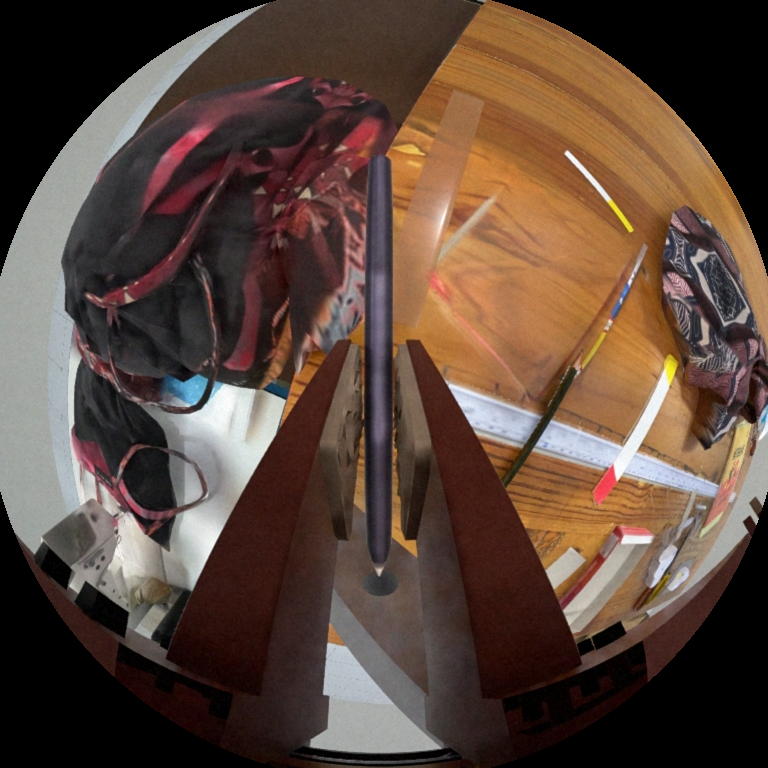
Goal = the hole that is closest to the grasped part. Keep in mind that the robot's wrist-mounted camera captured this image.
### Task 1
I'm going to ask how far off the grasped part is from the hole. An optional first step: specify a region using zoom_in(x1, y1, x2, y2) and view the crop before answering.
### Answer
zoom_in(310, 510, 430, 630)
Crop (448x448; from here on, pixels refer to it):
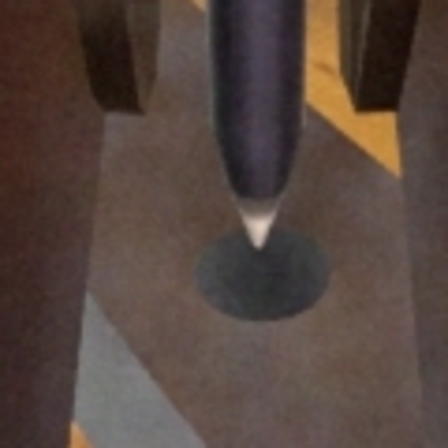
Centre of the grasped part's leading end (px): (258, 244)
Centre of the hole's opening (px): (262, 272)
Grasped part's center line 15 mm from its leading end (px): (257, 130)
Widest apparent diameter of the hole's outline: 139 px
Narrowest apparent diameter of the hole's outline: 96 px
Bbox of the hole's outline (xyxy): [193, 225, 331, 322]
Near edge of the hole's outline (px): (264, 322)
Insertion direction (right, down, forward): [0.01, 0.99, 0.15]
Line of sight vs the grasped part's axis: 42°
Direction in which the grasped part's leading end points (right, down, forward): [0.00, 0.99, 0.13]
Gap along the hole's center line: 1 mm
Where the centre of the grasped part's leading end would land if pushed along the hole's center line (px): (258, 250)
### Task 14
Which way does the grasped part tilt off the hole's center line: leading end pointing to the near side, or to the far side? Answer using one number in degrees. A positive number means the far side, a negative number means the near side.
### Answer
-1
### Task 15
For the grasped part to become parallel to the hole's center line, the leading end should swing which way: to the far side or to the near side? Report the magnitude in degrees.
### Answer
1° to the far side
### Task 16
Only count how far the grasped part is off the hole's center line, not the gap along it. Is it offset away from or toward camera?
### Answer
Away
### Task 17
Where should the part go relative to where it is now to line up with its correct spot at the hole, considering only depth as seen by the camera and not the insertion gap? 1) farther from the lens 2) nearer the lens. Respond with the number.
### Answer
2
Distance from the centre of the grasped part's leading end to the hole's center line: 3 mm
